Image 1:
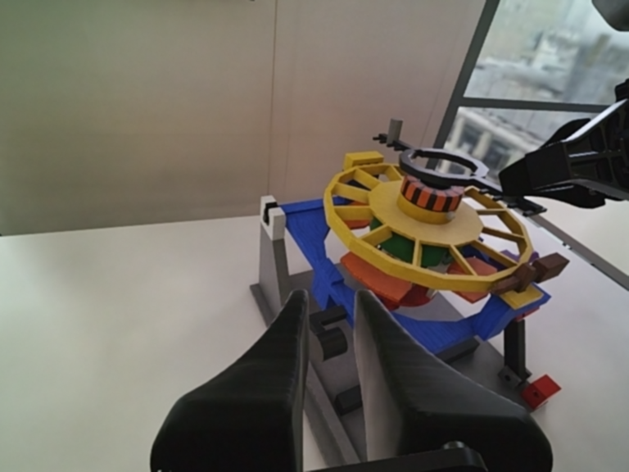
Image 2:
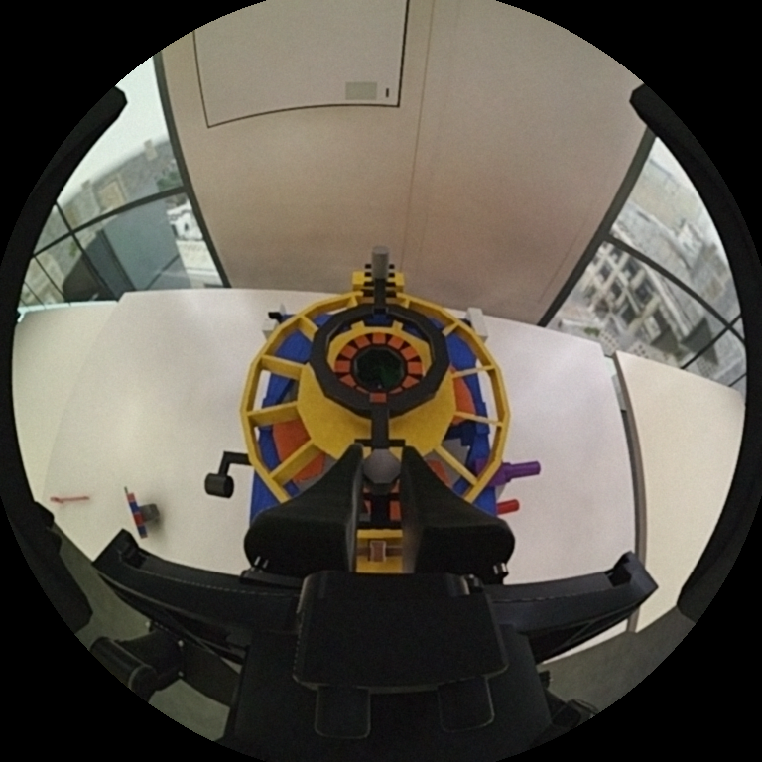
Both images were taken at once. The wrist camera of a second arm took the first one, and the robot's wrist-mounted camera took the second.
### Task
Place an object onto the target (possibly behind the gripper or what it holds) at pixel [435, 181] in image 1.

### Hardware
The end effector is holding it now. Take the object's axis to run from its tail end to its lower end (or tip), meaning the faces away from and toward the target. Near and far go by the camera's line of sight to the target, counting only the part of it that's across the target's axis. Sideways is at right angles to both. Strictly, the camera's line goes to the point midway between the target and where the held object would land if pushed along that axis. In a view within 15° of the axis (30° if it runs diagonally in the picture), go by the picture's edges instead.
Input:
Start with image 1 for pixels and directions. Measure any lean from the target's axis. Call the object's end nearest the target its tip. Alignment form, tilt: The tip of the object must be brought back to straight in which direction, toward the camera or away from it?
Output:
The tip must be brought back 2° away from the camera.
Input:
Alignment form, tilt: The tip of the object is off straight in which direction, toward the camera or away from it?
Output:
The tip is off straight by 2° toward the camera.
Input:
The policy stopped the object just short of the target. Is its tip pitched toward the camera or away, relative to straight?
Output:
Its tip is pitched toward the camera.
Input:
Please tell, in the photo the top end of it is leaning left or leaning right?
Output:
left
